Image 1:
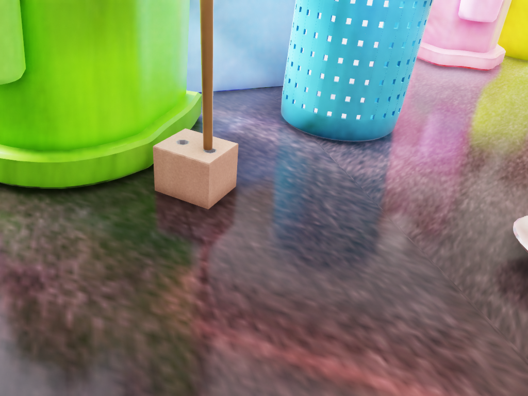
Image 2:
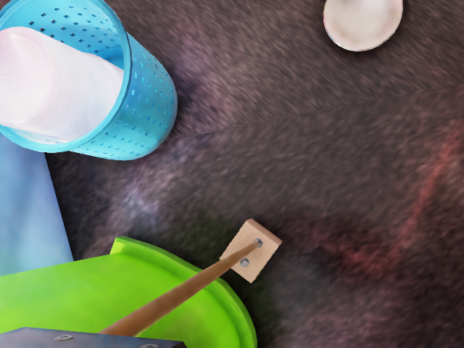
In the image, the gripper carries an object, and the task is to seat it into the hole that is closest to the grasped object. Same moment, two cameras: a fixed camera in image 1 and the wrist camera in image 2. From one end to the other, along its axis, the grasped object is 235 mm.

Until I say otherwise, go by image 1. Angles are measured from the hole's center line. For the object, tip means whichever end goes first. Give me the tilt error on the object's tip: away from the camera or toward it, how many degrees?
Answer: Toward the camera, 4°
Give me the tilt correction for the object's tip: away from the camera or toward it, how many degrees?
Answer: Away from the camera, 4°
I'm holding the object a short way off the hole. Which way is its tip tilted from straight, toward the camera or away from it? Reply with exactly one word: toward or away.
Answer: toward
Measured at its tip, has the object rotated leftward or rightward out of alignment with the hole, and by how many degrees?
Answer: Rightward, 2°
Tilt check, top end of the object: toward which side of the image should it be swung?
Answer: Right
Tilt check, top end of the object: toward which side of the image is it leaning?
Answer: Left
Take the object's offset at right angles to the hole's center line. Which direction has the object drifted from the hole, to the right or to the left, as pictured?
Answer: It has drifted to the left.
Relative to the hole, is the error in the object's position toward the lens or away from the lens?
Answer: Away from the lens
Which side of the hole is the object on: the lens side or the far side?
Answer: the far side
